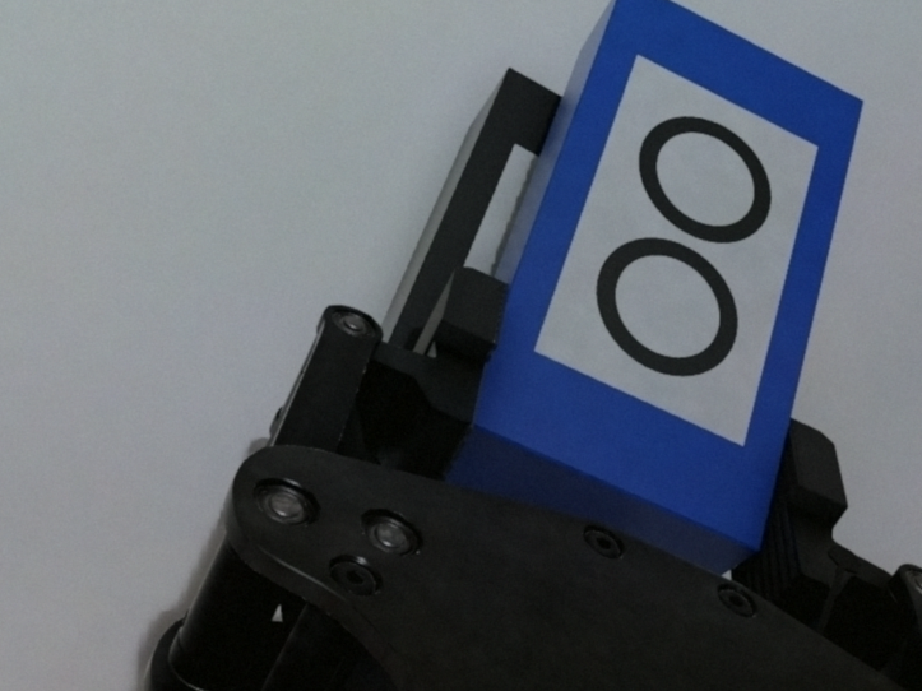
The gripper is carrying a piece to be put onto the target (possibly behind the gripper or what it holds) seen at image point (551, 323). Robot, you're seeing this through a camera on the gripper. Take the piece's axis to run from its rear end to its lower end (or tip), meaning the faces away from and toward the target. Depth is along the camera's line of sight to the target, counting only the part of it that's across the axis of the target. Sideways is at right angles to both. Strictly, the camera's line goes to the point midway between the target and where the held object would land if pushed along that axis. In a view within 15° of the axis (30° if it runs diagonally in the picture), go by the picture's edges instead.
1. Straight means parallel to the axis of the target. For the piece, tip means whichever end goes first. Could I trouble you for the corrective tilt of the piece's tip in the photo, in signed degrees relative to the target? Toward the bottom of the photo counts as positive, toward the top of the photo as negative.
-3°

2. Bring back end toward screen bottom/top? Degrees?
Toward screen bottom, 3°

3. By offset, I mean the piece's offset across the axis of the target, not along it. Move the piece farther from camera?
No

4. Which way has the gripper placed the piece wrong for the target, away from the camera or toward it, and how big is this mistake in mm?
Away from the camera, 8.9 mm.

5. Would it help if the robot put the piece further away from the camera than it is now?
No
